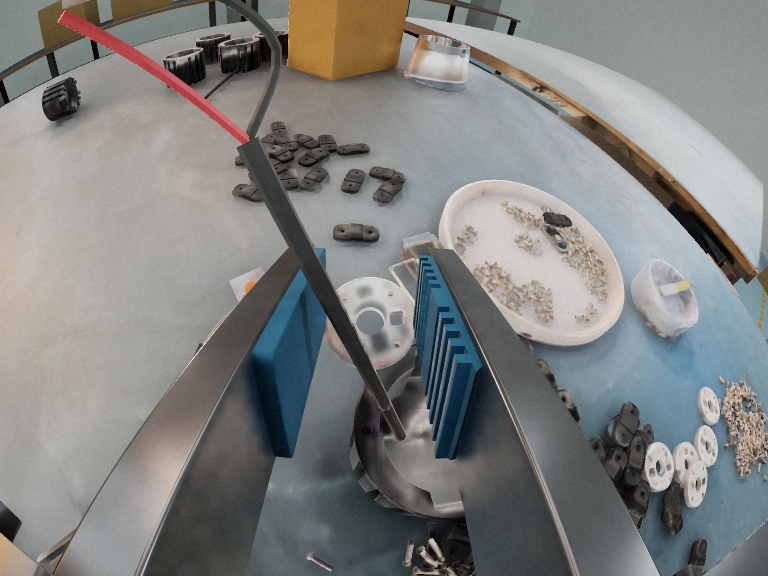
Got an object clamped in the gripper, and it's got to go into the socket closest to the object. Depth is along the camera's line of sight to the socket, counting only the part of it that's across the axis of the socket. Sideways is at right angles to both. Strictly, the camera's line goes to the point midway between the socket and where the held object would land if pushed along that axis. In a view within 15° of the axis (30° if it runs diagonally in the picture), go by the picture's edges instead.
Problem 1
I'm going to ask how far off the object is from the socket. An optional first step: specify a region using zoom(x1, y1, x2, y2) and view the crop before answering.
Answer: zoom(160, 146, 590, 576)
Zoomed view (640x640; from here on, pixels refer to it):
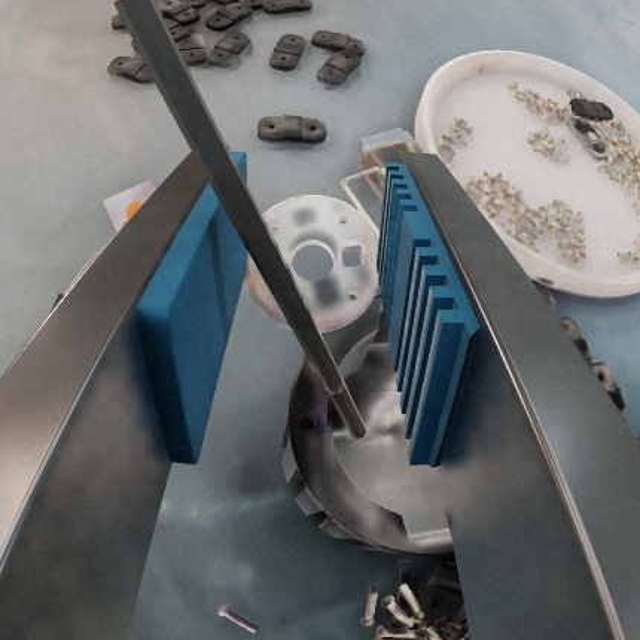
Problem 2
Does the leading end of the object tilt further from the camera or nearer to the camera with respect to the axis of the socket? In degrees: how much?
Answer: Further, 15 deg
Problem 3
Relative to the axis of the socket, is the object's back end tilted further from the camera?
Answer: No
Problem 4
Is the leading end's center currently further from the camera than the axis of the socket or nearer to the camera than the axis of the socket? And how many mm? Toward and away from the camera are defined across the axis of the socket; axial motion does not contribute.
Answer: Further, 13.0 mm
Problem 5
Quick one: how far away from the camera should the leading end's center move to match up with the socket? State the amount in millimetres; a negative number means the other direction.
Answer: -13.0
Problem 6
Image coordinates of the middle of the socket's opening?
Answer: (434,414)
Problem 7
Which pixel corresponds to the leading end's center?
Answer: (312,264)
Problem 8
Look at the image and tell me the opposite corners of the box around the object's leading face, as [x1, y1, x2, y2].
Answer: [243, 199, 382, 333]
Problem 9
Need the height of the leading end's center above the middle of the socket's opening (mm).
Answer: 4.6 mm
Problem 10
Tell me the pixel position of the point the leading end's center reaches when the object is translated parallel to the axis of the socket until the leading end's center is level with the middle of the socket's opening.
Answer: (310,276)
